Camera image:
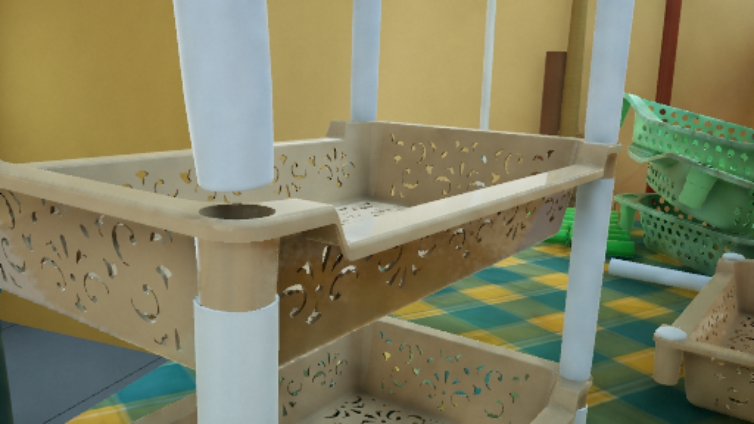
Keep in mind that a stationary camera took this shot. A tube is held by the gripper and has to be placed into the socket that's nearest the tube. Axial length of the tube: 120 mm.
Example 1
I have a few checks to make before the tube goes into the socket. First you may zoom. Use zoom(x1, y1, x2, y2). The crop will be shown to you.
zoom(100, 0, 440, 340)
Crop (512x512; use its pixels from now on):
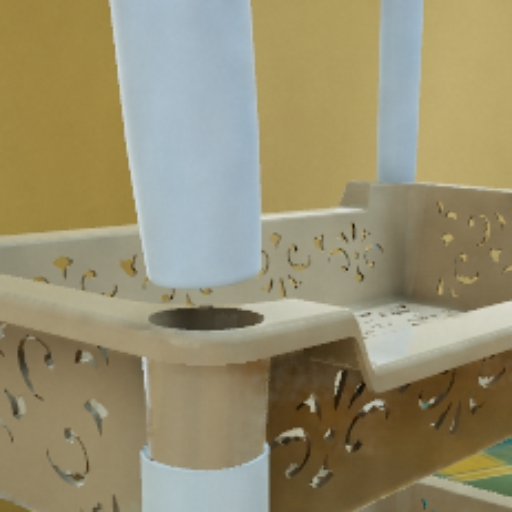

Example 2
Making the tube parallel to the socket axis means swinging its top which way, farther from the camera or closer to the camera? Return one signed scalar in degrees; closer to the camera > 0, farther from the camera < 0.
-5

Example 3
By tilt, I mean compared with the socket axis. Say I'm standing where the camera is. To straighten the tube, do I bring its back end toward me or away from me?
Away

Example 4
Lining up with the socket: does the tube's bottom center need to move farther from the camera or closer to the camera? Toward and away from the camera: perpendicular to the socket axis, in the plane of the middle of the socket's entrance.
farther

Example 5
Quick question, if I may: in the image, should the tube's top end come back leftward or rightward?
It should come back 4° rightward.

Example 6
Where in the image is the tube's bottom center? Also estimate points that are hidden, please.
(205, 274)

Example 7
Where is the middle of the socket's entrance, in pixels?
(207, 318)

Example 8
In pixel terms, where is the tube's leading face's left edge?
(147, 278)

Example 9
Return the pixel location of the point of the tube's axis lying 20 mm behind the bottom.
(192, 125)

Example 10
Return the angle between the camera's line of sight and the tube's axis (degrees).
75

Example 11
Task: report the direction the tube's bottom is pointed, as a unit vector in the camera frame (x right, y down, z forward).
[0.02, 0.95, 0.30]

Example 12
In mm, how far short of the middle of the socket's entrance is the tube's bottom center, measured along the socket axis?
7.0 mm

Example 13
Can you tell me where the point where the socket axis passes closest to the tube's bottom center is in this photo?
(206, 269)

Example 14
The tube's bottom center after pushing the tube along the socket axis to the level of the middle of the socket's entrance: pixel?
(205, 324)
